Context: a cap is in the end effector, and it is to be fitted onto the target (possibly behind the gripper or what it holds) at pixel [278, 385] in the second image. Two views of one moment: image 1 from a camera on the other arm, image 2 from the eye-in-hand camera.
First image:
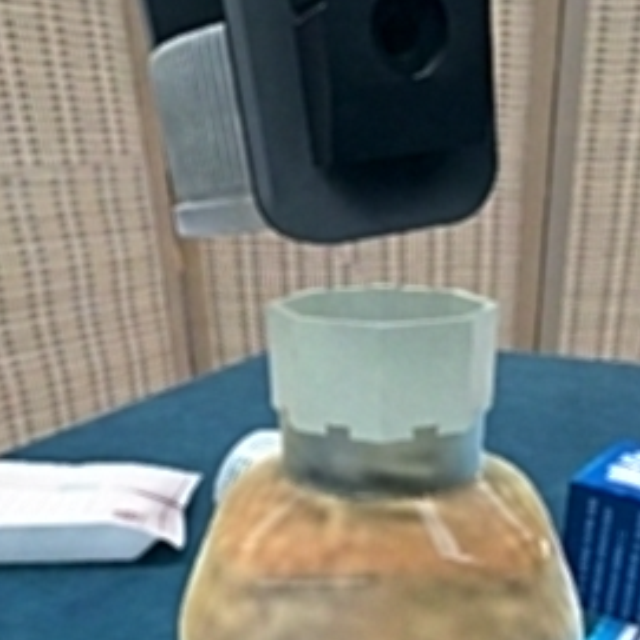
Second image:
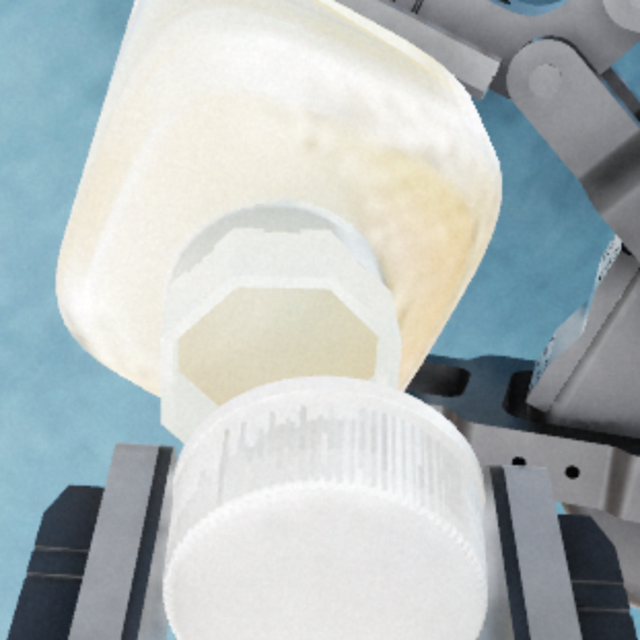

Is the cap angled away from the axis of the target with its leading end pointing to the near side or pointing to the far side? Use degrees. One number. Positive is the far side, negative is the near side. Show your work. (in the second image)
Leading end at (326, 500)
10 mm back along its center line: (325, 559)
If it were straight, that would be at (330, 551)
The difference has a component of 8.2 px to the far side
At about 7.15 px/mm, that's 8.2 / 7.15 = 1.1 mm
Its tail end leans asin(1.1 / 10) = 6° that way, so its leading end points to the near side
So: -6

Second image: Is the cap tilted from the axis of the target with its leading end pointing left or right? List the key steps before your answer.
Leading end at (326, 500)
10 mm back along its center line: (325, 559)
If it were straight, that would be at (330, 551)
The difference has a component of 5.9 px left
At about 8.92 px/mm, that's 5.9 / 8.92 = 0.7 mm
Its tail end leans asin(0.7 / 10) = 4° that way, so its leading end points right
So: right

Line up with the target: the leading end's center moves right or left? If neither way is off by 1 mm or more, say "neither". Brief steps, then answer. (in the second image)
Leading end at (326, 500), target at (278, 385)
Gap along the axis ≈ 12.0 mm
Pushed straight on, it lands at (323, 446)
Its miss has a component of 42.0 px right
Scale that way ≈ 8.05 px/mm
Offset = 42.0 / 8.05 = 5.2 mm
So: left

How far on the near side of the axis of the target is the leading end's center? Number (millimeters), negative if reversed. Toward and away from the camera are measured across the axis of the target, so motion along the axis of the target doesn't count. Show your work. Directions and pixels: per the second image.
The second image: leading end at (326, 500), target at (278, 385)
The first image: leading end at (333, 211), target at (381, 302)
Let g be the gap along the axis, d the offset away from the second image's camera, and s the offset to the right in the second image
s ≈ 5.2 mm
In the second image it looks 13.7 mm out along the axis: 0.5 g + 0.87 d - 0.03 s = 13.7
In the first image it looks 10.4 mm out along the axis: 0.99 g - 0.08 d - 0.15 s = 10.4
Solving: g = 12.0 mm, d = 9.0 mm
So: -9.0
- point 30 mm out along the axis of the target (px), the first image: (382, 41)
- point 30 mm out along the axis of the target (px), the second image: (280, 528)
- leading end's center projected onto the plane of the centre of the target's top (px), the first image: (336, 314)
